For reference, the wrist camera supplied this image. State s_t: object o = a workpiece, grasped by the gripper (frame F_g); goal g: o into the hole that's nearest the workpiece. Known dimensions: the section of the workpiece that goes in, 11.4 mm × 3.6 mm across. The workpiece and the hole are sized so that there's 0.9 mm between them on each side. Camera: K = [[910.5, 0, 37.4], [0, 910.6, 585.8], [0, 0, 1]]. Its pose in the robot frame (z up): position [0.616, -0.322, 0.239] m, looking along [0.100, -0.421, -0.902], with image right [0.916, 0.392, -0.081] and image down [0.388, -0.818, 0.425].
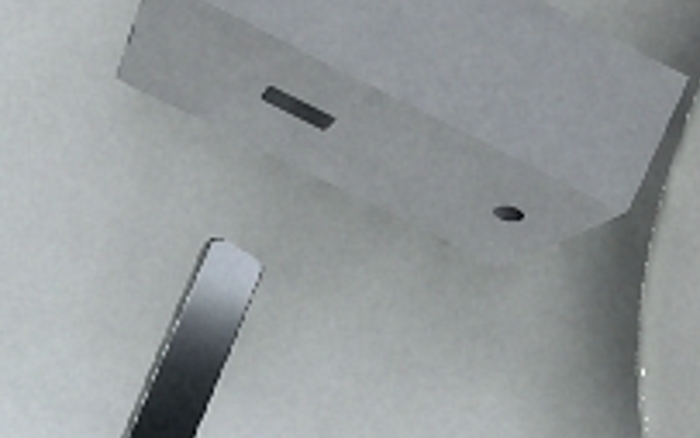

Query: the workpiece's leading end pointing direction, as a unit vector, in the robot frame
[0.01, 0.90, -0.43]
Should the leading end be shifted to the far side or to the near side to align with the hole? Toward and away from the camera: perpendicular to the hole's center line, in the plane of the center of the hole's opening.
Far side
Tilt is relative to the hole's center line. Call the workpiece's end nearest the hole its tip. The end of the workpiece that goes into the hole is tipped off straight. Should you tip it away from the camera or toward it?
toward
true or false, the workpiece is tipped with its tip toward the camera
false
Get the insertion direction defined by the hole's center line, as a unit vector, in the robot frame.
[0.00, 0.93, -0.37]
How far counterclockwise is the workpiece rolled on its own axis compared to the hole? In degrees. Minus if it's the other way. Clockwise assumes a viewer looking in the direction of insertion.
-11
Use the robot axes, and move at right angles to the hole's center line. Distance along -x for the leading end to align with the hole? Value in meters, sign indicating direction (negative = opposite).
-0.001
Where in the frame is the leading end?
(235, 251)
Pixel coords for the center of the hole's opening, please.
(297, 109)
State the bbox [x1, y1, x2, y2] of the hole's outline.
[258, 85, 337, 131]
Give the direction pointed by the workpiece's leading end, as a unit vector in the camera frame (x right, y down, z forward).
[0.40, -0.92, 0.00]
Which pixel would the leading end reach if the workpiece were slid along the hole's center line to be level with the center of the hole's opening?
(302, 98)
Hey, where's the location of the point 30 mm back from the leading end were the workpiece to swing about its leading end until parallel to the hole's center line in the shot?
(165, 413)
